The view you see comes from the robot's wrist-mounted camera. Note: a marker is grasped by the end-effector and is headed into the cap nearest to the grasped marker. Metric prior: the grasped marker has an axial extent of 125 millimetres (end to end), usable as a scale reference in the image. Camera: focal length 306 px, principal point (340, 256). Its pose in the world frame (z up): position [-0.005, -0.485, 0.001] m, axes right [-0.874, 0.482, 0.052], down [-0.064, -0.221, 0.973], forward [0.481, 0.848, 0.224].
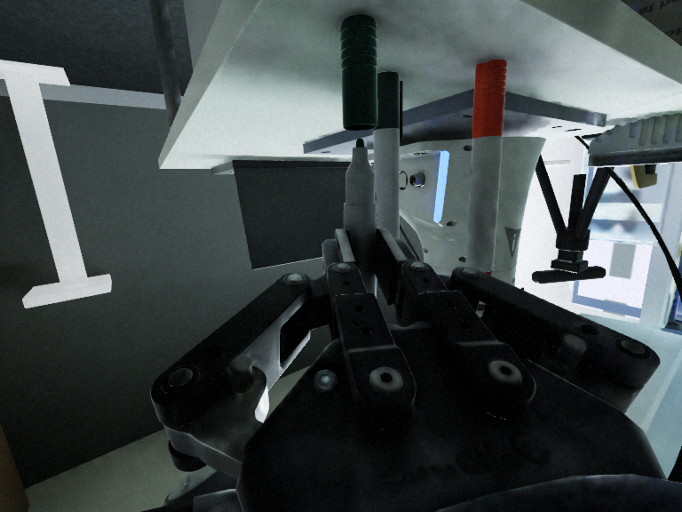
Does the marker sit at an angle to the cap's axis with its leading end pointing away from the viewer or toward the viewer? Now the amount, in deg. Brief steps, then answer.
If it were straight, the marker would be seen about 82° from end-on
It's seen about 85° from end-on
Its tail end leans 85 - 82 = 3° away from the viewer, so its leading end points toward the viewer
Answer: Toward, 3°

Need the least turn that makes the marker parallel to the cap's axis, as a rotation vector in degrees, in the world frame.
[2, -3, 0]

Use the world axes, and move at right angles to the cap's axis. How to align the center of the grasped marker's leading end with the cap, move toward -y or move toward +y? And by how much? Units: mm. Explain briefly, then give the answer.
Move to the right ≈ 0.3 mm, along [-0.91, 0.42, 0.00]
Move away from the viewer ≈ -0.5 mm, along [0.42, 0.91, 0.00]
y: 0.3 × 0.42 + -0.5 × 0.91 = -0.3 mm
Answer: -y, 0.3 mm

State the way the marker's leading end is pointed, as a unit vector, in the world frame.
[-0.05, -0.03, -1.00]

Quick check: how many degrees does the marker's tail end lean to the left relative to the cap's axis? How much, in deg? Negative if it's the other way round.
2

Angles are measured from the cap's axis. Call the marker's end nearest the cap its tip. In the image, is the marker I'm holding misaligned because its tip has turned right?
Yes
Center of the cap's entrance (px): (360, 127)
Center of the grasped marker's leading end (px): (359, 138)
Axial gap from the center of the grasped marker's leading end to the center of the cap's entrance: 4.9 mm
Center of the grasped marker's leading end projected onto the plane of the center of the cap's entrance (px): (359, 127)
